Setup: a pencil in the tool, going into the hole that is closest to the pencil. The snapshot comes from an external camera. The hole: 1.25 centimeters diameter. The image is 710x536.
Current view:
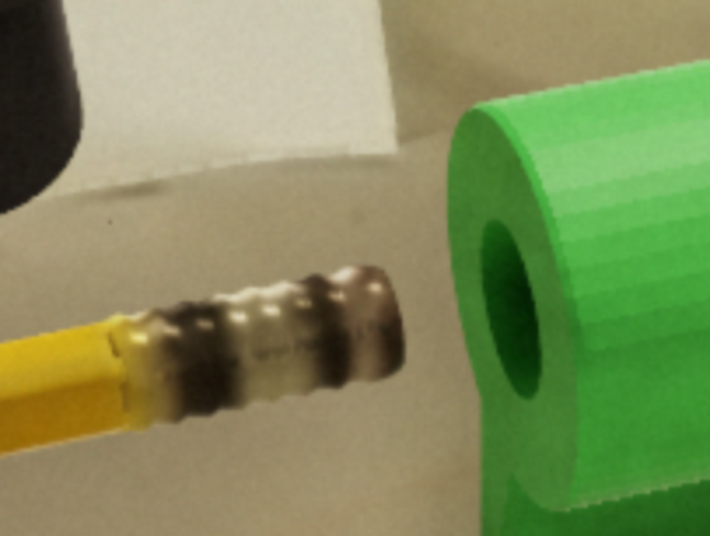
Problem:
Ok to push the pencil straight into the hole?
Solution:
Yes. It's lined up and straight, so slide it straight in.

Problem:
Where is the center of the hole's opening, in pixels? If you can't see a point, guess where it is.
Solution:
(510, 309)

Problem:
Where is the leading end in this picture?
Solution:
(388, 318)

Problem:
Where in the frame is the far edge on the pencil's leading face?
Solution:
(374, 321)

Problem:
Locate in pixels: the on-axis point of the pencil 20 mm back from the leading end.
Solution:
(96, 380)

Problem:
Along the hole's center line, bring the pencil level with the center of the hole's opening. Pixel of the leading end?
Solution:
(512, 293)

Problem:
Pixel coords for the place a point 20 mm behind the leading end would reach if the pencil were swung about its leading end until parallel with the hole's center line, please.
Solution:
(96, 377)
